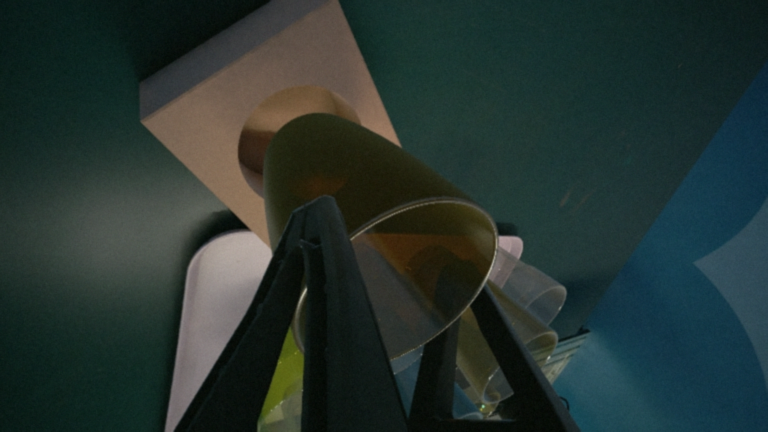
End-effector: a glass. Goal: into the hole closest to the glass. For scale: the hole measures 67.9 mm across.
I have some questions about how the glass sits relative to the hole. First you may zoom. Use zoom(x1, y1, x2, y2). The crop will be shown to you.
zoom(160, 30, 480, 350)
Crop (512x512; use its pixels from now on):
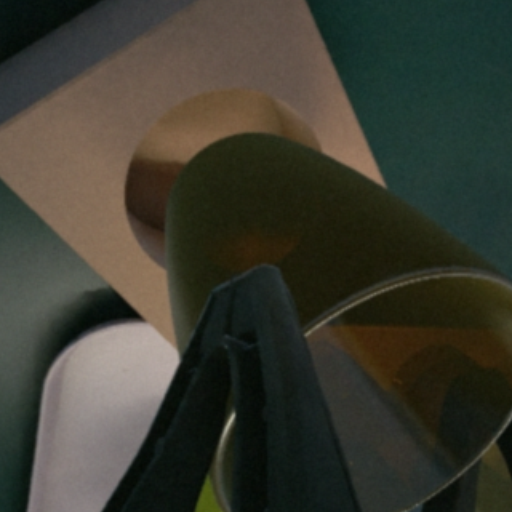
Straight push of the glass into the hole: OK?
Not yet. Tilt the glass's back end 2.6 degrees to the right and 2.9 degrees toward the top of the picture, pivoting on its leading end. Move the glass 0.002 m to the left and 0.002 m toward the top of the picture. Then slide it straight in.
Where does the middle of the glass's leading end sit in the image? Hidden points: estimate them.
[247, 208]
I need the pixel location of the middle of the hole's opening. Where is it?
[233, 194]
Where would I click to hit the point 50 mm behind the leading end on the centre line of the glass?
[305, 293]
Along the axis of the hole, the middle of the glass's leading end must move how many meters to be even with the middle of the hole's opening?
0.007 m
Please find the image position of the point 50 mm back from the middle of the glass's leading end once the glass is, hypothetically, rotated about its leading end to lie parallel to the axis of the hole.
[313, 283]
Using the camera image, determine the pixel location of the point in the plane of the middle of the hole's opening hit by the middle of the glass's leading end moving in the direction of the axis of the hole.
[240, 200]
